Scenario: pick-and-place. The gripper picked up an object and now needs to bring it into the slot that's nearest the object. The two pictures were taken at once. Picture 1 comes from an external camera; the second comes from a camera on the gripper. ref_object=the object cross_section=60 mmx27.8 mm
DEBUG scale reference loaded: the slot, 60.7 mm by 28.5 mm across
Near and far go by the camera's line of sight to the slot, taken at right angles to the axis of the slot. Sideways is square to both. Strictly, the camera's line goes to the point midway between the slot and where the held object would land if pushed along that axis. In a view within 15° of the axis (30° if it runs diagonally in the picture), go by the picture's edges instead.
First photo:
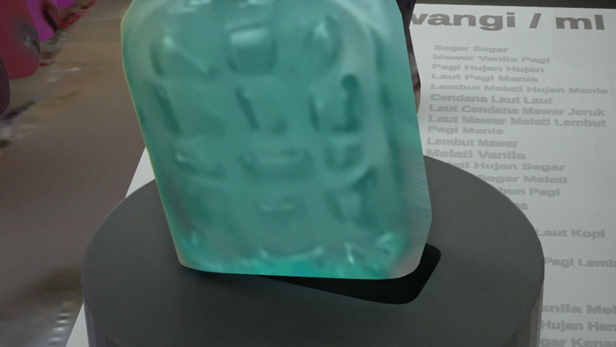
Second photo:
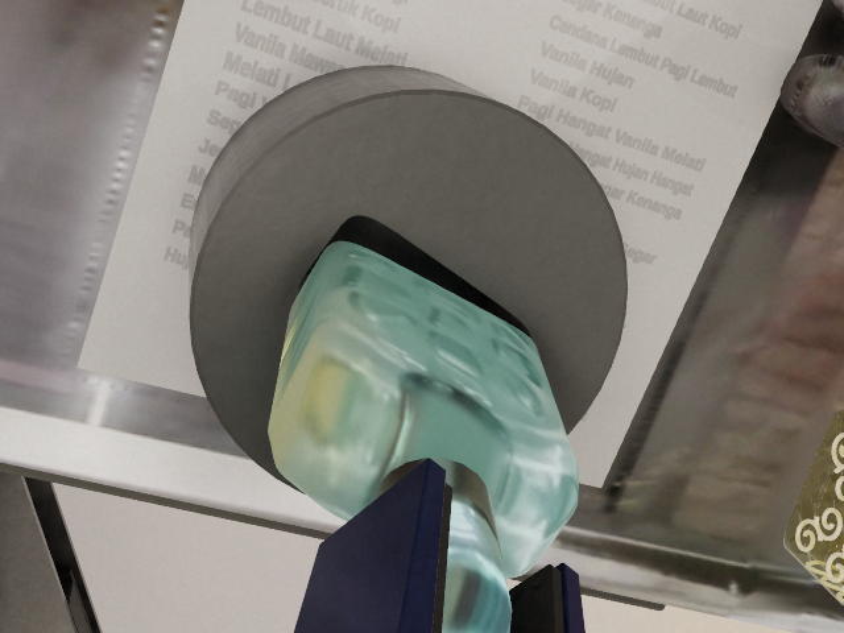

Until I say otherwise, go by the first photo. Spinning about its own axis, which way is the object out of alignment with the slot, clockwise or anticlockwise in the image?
It's out anticlockwise.

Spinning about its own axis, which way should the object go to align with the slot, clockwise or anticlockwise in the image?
It should go clockwise.

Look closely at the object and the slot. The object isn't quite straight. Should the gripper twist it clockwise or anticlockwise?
clockwise

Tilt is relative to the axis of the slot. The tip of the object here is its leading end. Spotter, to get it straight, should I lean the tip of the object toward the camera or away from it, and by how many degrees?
Toward the camera, 6°

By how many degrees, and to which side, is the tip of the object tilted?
8° to the right

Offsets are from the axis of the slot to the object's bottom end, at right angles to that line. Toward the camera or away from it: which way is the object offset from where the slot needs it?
Toward

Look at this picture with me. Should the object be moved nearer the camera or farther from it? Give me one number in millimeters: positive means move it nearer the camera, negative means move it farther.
-2 mm

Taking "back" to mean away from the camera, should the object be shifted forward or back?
back

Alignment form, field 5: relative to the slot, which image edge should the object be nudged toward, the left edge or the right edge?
Right edge

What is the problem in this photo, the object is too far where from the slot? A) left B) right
A

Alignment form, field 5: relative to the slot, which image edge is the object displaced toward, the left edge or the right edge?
Left edge
